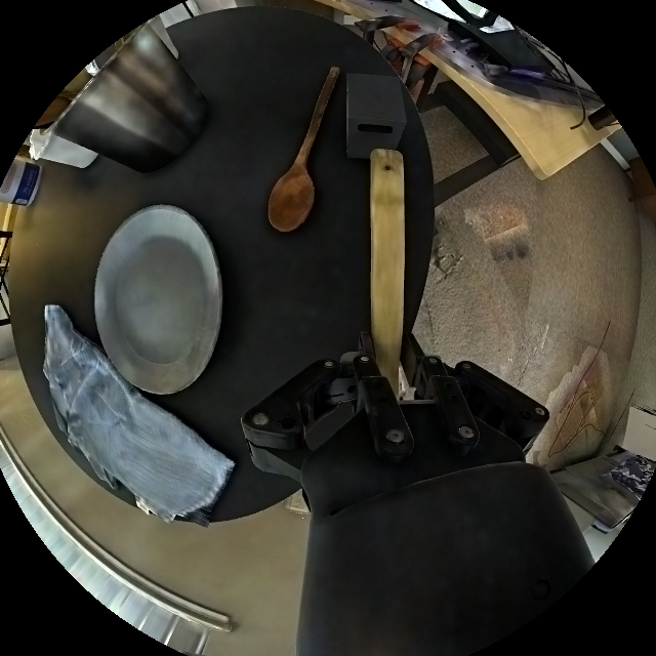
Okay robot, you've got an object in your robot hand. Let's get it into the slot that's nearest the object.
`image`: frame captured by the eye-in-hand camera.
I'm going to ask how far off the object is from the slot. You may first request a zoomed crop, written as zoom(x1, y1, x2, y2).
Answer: zoom(300, 40, 510, 250)
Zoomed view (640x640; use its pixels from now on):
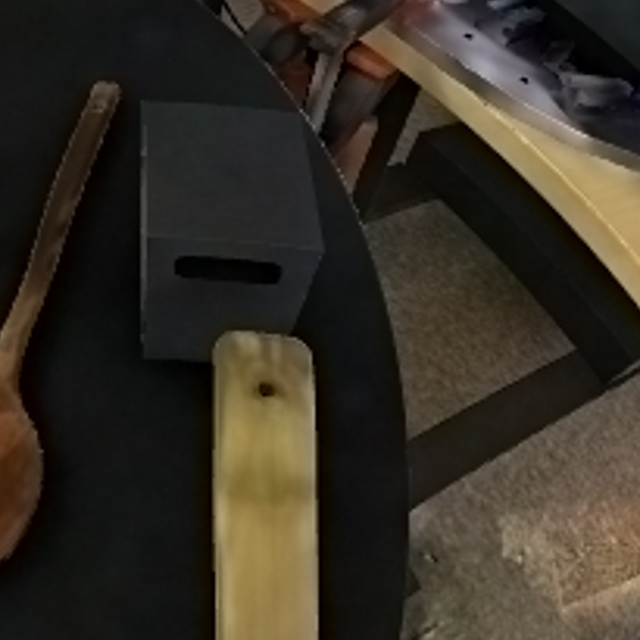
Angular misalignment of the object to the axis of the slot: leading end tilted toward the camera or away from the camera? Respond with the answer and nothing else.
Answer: Away
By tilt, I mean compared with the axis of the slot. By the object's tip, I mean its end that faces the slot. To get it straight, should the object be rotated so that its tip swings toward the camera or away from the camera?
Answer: Toward the camera
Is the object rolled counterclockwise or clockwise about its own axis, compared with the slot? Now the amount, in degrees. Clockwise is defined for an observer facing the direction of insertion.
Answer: 1.6° clockwise
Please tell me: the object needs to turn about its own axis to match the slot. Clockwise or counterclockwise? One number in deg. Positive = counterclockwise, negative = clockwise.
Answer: 1.6
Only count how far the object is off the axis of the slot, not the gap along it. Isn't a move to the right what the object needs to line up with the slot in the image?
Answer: No
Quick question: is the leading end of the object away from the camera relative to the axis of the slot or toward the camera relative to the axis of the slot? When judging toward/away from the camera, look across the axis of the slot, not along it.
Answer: Away
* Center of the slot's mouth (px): (228, 269)
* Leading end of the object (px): (262, 337)
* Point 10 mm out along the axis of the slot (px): (230, 298)
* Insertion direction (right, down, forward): [0.02, -0.99, -0.14]
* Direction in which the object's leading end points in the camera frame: [0.04, -1.00, -0.07]
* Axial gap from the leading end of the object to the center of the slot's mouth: 20 mm
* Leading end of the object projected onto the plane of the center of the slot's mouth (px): (257, 279)
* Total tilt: 4.1°
